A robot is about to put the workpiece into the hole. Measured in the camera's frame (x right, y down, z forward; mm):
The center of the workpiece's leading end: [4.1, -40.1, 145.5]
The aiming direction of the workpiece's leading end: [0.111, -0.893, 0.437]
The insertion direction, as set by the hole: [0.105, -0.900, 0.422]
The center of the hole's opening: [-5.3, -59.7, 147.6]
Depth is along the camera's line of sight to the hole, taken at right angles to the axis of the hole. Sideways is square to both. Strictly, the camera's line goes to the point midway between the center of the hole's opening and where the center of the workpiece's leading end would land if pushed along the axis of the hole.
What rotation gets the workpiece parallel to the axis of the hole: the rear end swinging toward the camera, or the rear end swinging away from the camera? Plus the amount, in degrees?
away, 1°
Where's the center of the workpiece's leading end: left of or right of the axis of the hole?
right
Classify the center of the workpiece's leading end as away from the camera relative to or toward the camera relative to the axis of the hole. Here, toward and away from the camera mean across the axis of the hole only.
away
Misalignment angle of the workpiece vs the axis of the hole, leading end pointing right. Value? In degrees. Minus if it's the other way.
0
